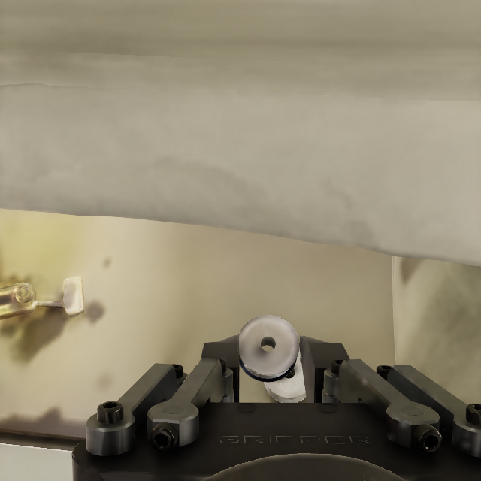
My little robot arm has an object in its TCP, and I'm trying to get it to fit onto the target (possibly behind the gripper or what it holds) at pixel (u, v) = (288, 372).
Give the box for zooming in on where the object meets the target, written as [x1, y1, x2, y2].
[160, 310, 330, 480]
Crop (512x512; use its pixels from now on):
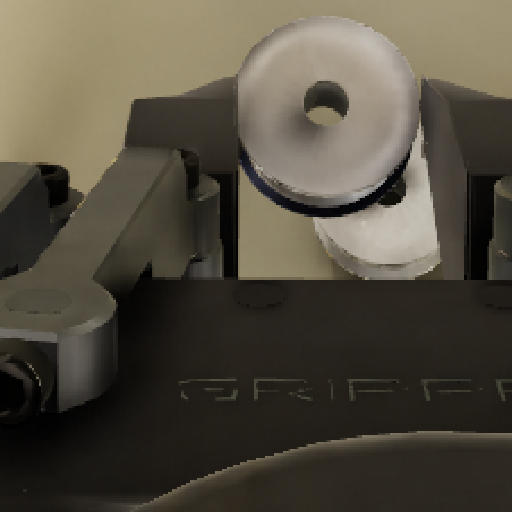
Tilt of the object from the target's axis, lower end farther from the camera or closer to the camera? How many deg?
Farther, 1.0°
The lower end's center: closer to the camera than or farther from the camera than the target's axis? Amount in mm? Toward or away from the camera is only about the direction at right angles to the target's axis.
Closer, 6 mm
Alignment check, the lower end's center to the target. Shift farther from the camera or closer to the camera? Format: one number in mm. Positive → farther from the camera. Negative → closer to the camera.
6
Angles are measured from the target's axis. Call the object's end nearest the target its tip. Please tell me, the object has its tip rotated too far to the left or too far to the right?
Too far to the left.
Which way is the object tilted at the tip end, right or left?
Left
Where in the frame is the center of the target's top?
(387, 187)
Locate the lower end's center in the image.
(322, 128)
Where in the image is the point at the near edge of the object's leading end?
(319, 218)
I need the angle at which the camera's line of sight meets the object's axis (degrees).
18.9°
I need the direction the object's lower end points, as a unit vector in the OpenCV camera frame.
[0.00, 0.50, 0.86]
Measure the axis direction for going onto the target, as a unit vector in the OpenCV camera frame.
[0.05, 0.52, 0.85]
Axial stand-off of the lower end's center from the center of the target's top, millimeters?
44 mm
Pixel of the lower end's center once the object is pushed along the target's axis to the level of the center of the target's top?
(325, 220)
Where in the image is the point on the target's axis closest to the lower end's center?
(394, 91)
